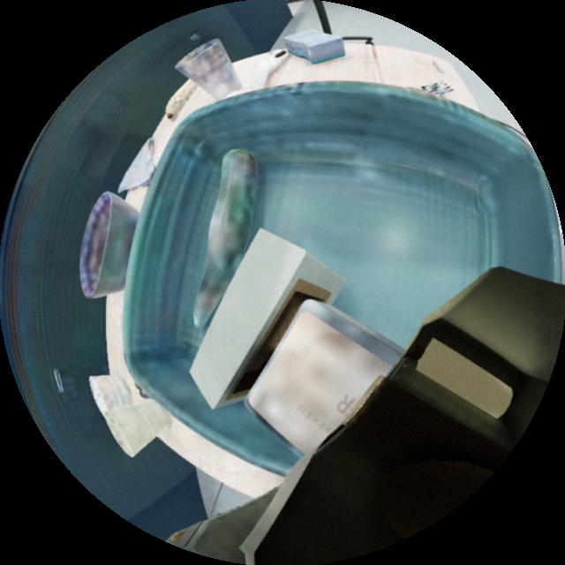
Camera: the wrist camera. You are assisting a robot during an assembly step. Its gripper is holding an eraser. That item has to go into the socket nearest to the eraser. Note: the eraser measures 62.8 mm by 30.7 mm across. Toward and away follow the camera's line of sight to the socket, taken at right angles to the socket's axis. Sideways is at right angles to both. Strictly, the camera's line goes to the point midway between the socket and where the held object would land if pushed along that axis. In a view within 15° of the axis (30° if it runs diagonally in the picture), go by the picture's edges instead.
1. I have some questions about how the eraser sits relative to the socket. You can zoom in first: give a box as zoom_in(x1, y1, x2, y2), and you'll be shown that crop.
zoom_in(150, 240, 400, 490)
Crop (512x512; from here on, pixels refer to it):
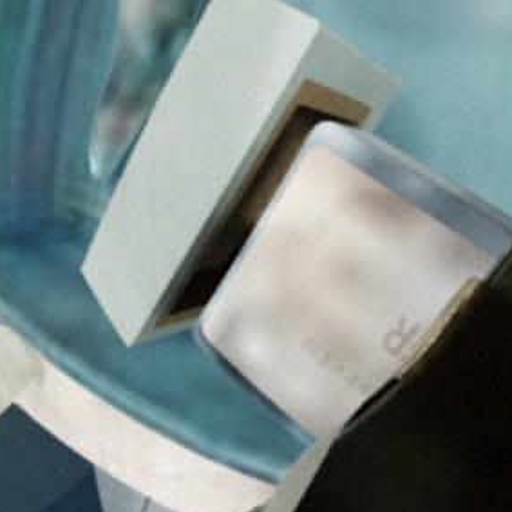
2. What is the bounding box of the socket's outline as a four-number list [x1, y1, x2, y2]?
[166, 103, 359, 316]
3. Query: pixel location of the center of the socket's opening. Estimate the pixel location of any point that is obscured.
(266, 221)
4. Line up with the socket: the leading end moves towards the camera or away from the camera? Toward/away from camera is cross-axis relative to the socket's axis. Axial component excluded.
Away
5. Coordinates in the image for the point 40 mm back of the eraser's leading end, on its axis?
(413, 334)
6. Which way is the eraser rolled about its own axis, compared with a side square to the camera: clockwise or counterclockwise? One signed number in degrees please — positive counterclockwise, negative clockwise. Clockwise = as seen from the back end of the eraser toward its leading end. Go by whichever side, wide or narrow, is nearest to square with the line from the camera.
+24.3
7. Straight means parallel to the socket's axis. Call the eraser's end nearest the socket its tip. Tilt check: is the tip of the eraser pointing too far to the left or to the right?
left
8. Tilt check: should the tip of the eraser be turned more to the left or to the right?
right
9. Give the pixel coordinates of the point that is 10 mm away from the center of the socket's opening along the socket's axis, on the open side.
(291, 246)
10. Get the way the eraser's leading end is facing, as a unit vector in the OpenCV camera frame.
[-0.71, -0.44, 0.55]
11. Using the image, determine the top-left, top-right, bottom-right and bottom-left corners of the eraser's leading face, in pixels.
(316, 117), (364, 131), (256, 304), (188, 332)
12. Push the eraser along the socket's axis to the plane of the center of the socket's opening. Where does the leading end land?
(259, 213)
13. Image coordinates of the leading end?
(280, 233)
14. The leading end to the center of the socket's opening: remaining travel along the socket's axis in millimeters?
7.8 mm
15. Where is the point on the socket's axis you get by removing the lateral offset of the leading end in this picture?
(285, 240)
